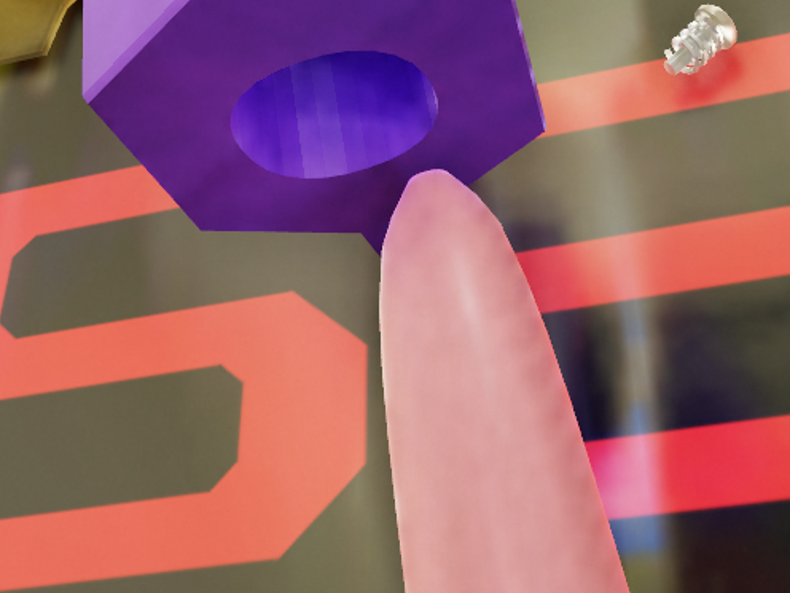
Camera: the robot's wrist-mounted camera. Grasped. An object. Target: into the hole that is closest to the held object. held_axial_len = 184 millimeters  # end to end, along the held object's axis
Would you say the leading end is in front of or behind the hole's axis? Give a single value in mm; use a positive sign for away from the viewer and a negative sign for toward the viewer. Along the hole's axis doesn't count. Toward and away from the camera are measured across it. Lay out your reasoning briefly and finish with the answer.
Leading end at (429, 181), hole at (336, 119)
Gap along the axis ≈ 5.5 mm
Pushed straight in, it lands at (415, 110)
Its miss has a component of 4.6 px away from the viewer
Scale that way ≈ 10.67 px/mm
Offset = 4.6 / 10.67 = 0.4 mm
Answer: 0.4
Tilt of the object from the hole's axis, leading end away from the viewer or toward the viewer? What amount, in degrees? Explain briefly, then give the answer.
Leading end at (429, 181)
20 mm back along its center line: (500, 513)
If it were straight, that would be at (497, 504)
The difference has a component of 11.9 px away from the viewer
At about 6.08 px/mm, that's 11.9 / 6.08 = 2.0 mm
Its tail end leans asin(2.0 / 20) = 6° that way, so its leading end points toward the viewer
Answer: toward, 6 degrees
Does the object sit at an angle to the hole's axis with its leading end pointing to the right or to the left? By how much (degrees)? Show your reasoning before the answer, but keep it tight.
Leading end at (429, 181)
20 mm back along its center line: (500, 513)
If it were straight, that would be at (497, 504)
The difference has a component of 3.3 px to the right
At about 19.93 px/mm, that's 3.3 / 19.93 = 0.2 mm
Its tail end leans asin(0.2 / 20) = 1° that way, so its leading end points to the left
Answer: left, 1 degree
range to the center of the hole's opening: 6.3 cm
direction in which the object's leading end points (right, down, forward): [-0.21, -0.89, 0.41]
